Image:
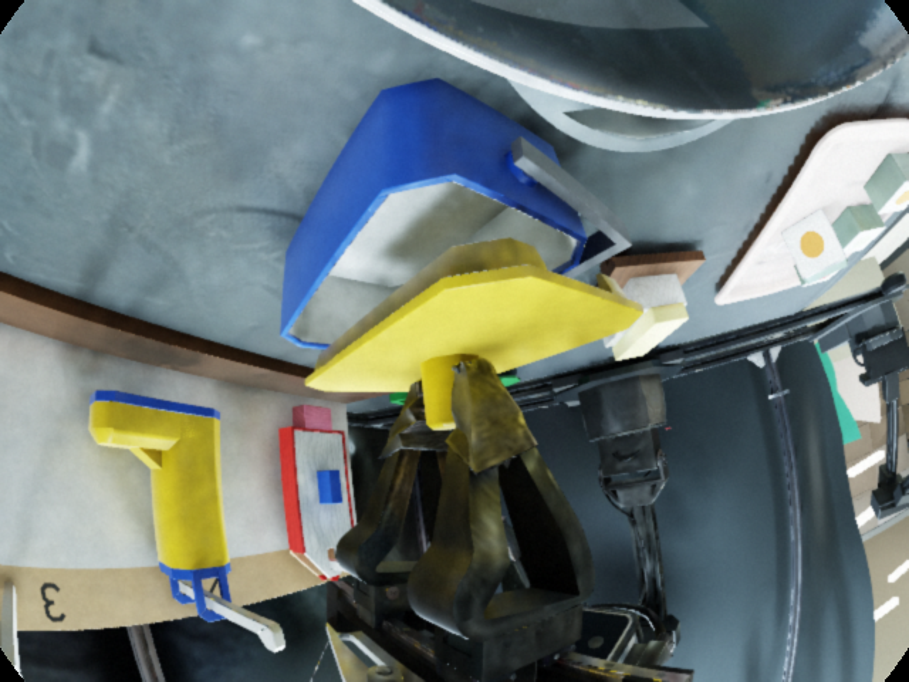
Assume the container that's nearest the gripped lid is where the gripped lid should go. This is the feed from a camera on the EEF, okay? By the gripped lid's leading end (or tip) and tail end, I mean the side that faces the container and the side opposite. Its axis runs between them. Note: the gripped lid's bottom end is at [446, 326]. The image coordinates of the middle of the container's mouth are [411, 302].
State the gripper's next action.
Tilt the gripped lid's tail end 3.1° towards the camera, pivoting on its leading end. Shift the gripped lid 11.7 mm left and 0.9 mm away from the camera. Then push it straight in.
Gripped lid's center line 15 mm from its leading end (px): [451, 367]
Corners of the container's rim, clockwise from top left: [413, 166], [596, 251], [411, 356], [281, 343]
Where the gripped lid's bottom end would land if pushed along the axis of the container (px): [443, 297]
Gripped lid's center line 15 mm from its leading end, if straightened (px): [451, 366]
